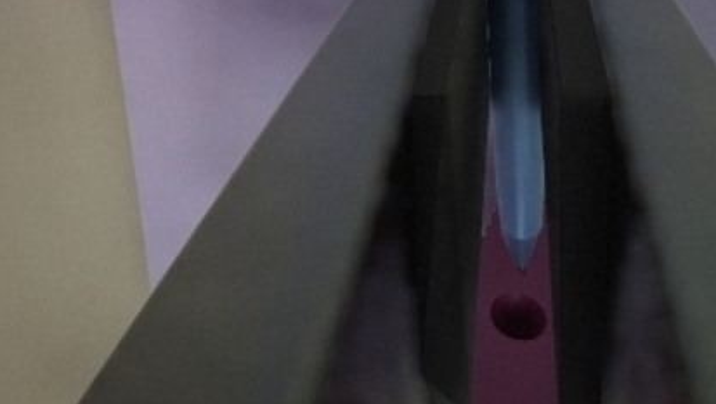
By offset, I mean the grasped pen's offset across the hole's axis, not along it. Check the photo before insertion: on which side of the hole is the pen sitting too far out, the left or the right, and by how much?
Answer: The left, 1 mm
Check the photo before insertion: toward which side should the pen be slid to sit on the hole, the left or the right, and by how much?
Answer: The right, 1 mm
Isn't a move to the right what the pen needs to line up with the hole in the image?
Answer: Yes
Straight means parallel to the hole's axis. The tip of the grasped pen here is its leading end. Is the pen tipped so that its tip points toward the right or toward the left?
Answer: Its tip points toward the right.
